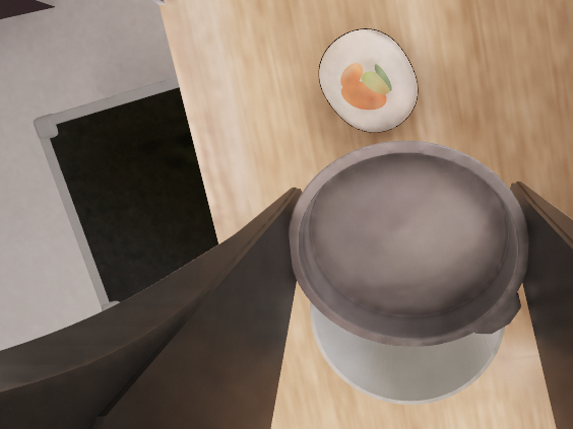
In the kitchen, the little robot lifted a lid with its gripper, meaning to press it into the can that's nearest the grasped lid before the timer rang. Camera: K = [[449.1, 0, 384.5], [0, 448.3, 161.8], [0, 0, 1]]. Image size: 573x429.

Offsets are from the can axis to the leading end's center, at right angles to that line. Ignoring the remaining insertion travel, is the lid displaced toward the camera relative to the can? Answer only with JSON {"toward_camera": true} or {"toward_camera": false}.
{"toward_camera": true}
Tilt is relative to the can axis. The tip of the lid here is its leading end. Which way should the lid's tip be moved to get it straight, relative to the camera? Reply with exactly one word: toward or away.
away
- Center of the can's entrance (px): [406, 313]
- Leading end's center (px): [407, 234]
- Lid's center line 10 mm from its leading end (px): [406, 254]
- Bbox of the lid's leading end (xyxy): [308, 141, 509, 313]
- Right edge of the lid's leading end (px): [509, 239]
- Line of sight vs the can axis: 26°
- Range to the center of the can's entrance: 15.3 cm
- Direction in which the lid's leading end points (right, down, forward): [0.07, -0.39, 0.92]
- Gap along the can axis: 8.4 mm
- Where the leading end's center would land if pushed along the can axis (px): [407, 227]
